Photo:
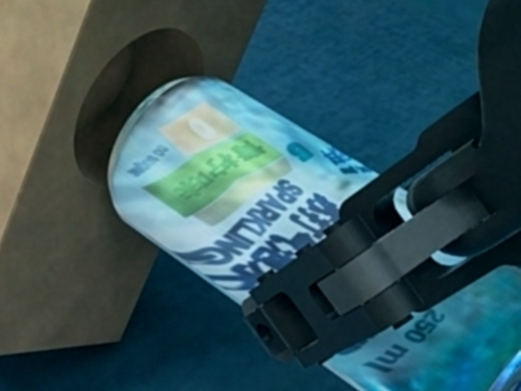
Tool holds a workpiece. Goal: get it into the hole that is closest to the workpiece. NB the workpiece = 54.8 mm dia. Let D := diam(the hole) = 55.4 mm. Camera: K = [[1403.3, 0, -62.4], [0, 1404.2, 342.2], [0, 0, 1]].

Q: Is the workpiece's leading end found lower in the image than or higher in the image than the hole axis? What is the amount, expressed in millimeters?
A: lower, 5.5 mm
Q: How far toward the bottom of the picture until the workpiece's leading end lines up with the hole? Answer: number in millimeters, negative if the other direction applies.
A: -5.5
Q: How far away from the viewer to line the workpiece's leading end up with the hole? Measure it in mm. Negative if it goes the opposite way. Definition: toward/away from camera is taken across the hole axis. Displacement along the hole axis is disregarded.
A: -18.5
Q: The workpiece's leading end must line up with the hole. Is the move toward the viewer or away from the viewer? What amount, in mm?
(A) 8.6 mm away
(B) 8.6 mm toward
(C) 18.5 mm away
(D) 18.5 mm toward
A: D
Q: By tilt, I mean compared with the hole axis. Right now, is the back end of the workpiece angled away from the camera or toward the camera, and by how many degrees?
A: Away from the camera, 1.6 degrees
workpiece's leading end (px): [160, 143]
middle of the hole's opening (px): [140, 109]
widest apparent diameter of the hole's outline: 178 px
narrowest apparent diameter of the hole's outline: 103 px
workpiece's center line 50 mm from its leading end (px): [273, 218]
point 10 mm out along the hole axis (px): [161, 123]
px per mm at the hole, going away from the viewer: 1.9
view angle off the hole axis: 53.5 degrees
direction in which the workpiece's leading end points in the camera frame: [-0.60, -0.54, 0.58]
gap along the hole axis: 1.2 mm
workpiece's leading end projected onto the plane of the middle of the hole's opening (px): [158, 142]
